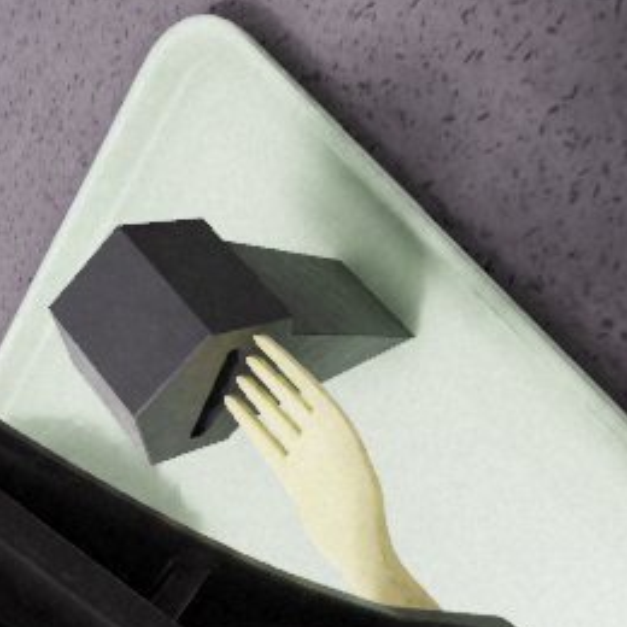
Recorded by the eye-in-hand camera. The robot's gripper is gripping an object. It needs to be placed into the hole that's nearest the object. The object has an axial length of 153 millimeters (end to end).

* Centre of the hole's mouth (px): (220, 393)
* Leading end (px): (243, 366)
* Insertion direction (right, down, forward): [-0.61, -0.72, 0.33]
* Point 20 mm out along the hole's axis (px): (274, 458)
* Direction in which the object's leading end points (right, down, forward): [-0.62, -0.72, 0.33]

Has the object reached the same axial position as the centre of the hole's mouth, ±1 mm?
Yes
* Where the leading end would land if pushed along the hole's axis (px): (241, 364)
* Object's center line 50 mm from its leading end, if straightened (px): (393, 538)
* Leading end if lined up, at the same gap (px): (222, 395)

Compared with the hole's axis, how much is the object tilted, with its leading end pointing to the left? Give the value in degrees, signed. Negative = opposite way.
0

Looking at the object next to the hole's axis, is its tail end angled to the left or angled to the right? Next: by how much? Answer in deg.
0 deg

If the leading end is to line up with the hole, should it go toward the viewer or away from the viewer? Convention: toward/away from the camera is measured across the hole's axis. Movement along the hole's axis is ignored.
Away
